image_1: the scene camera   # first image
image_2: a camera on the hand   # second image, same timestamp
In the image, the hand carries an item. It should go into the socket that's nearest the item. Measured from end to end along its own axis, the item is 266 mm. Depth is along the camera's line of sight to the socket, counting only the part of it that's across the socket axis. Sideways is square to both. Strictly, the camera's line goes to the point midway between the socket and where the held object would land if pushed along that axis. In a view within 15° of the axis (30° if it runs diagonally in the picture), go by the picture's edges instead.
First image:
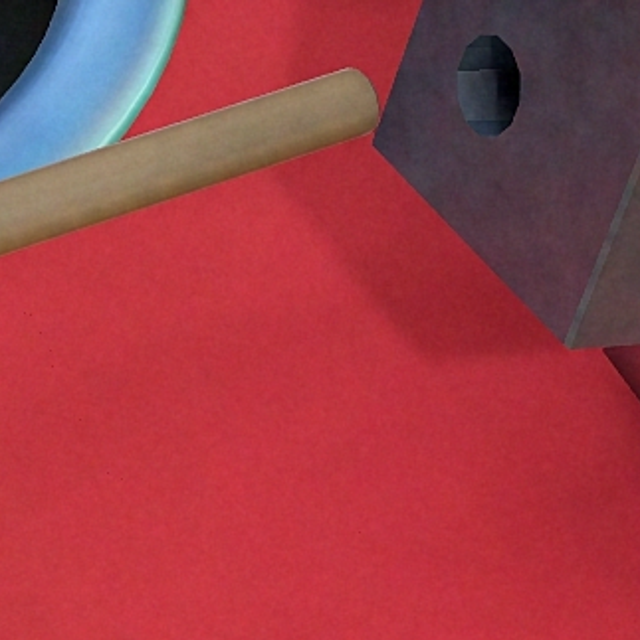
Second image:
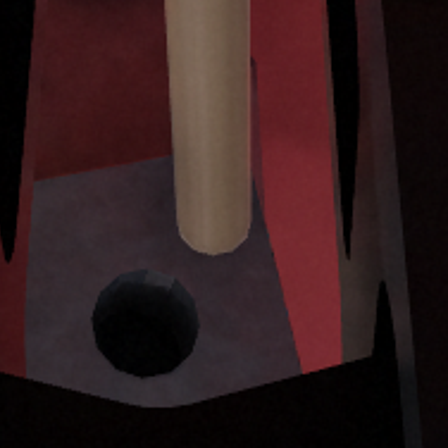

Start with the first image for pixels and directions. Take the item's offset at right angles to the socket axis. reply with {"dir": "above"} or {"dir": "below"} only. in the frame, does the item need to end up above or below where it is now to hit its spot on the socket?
{"dir": "above"}
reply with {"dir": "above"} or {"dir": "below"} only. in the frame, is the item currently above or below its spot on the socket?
{"dir": "below"}
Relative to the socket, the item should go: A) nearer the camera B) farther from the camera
A
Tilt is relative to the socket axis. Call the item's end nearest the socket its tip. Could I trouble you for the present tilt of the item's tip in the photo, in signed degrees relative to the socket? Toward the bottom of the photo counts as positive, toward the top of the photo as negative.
-14°
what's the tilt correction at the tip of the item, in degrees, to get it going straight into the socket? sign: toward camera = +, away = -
-4°
